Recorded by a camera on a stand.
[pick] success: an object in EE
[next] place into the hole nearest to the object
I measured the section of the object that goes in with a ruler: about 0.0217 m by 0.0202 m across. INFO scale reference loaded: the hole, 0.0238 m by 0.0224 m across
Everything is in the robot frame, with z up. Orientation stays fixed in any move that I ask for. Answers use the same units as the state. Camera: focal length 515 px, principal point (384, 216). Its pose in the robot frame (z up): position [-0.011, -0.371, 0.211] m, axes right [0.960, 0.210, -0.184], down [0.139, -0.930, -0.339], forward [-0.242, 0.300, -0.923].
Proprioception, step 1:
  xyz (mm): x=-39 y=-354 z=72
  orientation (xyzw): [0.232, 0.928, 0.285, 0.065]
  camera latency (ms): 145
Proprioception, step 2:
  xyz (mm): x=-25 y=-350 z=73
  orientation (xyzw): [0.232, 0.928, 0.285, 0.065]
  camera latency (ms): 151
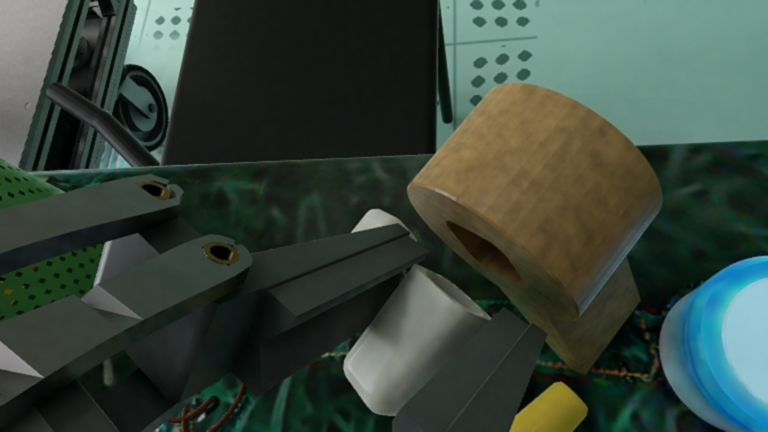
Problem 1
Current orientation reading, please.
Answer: [0.232, 0.928, 0.285, 0.065]

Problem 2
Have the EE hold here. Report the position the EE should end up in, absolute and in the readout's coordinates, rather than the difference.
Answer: x=-25 y=-350 z=73
